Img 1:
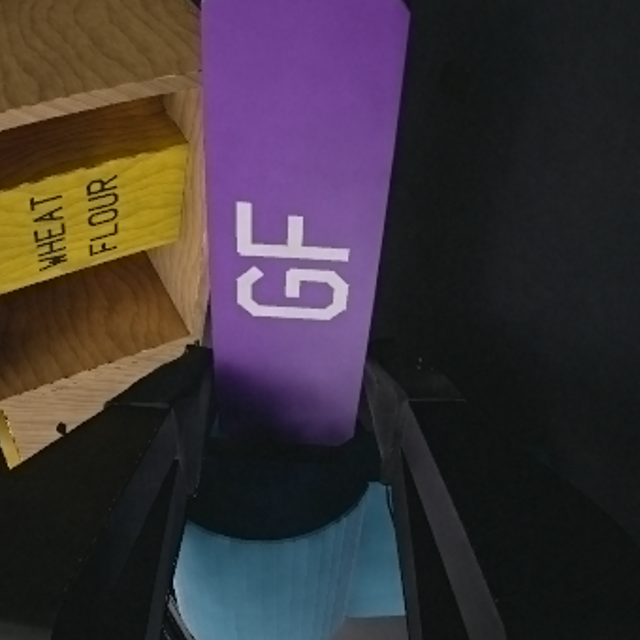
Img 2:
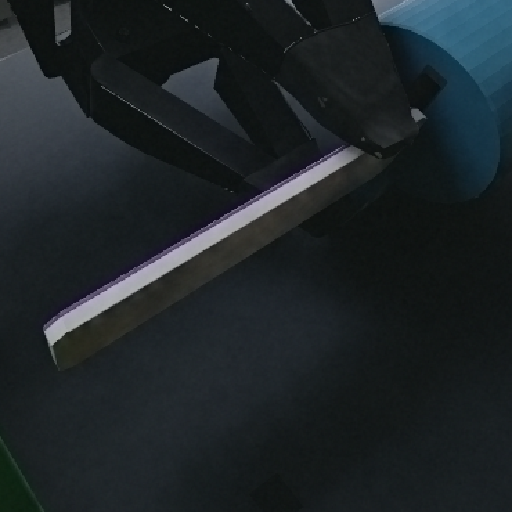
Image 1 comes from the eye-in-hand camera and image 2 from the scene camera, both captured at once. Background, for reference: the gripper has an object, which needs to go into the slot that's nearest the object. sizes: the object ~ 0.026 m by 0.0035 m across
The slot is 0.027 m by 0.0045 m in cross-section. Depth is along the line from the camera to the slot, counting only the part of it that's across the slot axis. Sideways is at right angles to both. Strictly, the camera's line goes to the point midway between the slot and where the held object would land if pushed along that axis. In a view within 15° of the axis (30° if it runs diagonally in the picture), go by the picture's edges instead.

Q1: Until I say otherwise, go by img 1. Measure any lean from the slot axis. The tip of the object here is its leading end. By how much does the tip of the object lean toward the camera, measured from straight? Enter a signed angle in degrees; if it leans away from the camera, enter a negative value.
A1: -3°
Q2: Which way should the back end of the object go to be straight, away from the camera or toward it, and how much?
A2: Away from the camera, 3 degrees.
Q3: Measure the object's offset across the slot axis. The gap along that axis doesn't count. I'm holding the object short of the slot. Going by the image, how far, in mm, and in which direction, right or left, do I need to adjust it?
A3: 5 mm, left
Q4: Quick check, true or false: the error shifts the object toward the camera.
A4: False
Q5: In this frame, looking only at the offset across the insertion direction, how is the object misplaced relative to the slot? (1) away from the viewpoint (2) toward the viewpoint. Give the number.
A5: 1
